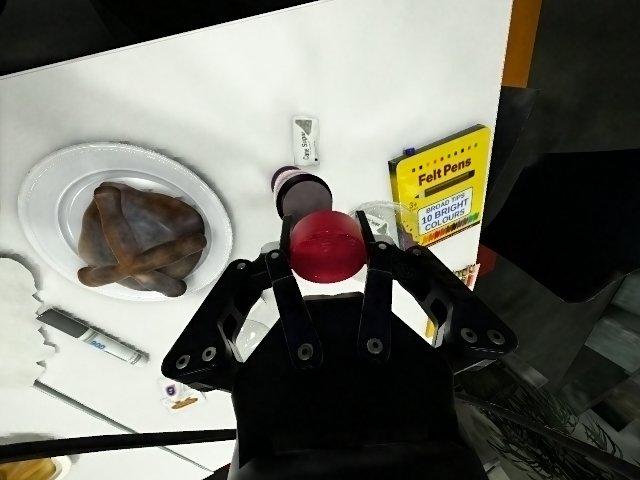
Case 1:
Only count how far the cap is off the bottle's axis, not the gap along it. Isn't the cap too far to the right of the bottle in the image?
Yes
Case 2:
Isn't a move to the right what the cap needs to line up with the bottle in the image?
No
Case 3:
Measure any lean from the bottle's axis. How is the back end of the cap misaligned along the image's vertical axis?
Tilted down
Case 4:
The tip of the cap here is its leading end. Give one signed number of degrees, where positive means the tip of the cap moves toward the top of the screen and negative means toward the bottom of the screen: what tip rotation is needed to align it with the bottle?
-17
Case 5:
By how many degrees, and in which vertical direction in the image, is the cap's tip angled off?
17° up
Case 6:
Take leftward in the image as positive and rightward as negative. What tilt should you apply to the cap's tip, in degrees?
12°
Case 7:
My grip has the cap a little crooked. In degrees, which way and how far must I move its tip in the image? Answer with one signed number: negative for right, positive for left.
12°
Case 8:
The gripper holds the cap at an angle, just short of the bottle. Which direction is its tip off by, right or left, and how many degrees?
Right, 12 degrees
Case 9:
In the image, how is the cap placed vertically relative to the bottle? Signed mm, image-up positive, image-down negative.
-14.7 mm
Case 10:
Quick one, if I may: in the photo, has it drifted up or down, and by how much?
Down, 14.7 mm
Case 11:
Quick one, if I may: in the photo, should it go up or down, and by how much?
Up, 14.7 mm
